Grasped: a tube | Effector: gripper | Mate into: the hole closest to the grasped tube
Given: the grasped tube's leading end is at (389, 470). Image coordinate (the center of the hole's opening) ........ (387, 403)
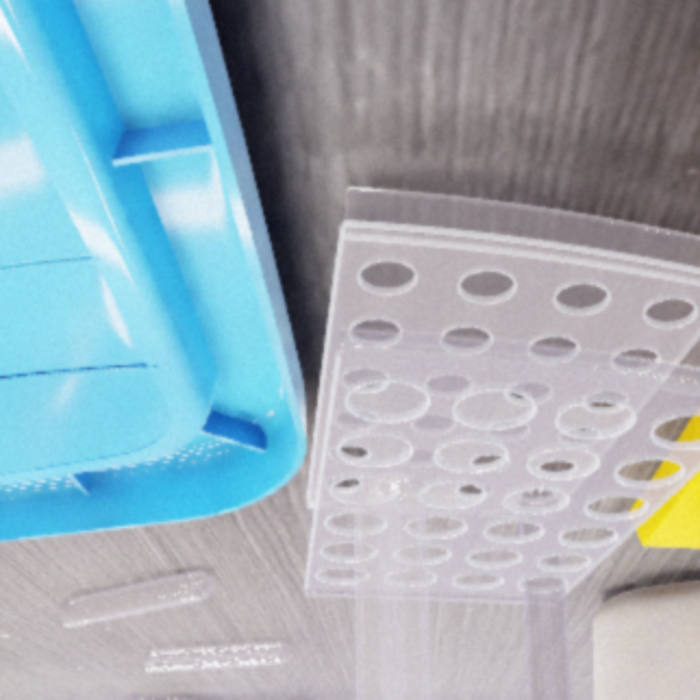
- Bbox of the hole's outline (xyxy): [348, 383, 428, 422]
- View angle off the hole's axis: 60.3 degrees
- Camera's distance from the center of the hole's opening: 15.3 cm
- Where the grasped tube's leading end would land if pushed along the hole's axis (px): (388, 398)
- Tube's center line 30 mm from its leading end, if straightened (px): (389, 649)
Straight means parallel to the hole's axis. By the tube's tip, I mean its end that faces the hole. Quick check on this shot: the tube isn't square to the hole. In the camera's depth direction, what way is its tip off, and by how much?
Toward the camera, 14.8°
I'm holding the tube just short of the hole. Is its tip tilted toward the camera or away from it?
Toward the camera.
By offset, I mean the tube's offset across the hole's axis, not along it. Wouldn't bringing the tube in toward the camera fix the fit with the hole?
No
